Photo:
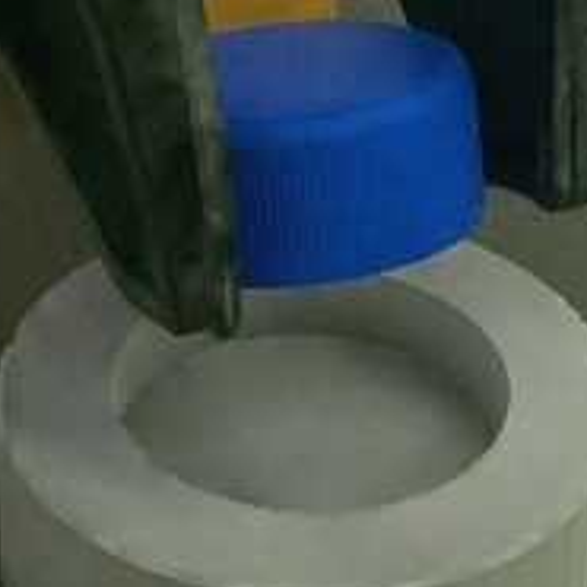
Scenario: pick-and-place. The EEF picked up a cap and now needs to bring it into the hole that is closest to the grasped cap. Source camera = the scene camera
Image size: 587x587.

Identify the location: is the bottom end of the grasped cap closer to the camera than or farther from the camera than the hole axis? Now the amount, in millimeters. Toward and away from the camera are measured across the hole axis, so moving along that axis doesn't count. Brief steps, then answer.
Bottom at (303, 217), hole at (312, 380)
Gap along the axis ≈ 15.8 mm
Pushed straight in, it lands at (296, 365)
Its miss has a component of 14.9 px farther from the camera
Scale that way ≈ 7.02 px/mm
Offset = 14.9 / 7.02 = 2.1 mm
So: Farther, 2.1 mm

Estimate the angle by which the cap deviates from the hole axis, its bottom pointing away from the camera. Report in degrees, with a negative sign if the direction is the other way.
-14

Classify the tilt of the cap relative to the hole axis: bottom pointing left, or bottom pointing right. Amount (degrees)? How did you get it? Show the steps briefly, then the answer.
Bottom at (303, 217)
10 mm back along its center line: (292, 106)
If it were straight, that would be at (307, 118)
The difference has a component of 16.3 px left
At about 12.07 px/mm, that's 16.3 / 12.07 = 1.4 mm
Its top leans asin(1.4 / 10) = 8° that way, so its bottom points right
So: Right, 8°

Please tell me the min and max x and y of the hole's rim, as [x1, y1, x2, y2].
[110, 265, 509, 512]

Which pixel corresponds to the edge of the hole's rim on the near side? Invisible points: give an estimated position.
(306, 512)

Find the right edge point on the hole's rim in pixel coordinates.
(510, 389)

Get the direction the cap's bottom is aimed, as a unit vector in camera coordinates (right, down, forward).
[0.06, 0.94, 0.33]

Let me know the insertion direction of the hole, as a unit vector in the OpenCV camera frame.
[-0.08, 0.84, 0.54]

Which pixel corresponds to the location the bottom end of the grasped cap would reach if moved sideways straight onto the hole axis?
(319, 232)

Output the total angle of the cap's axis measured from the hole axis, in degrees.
16°
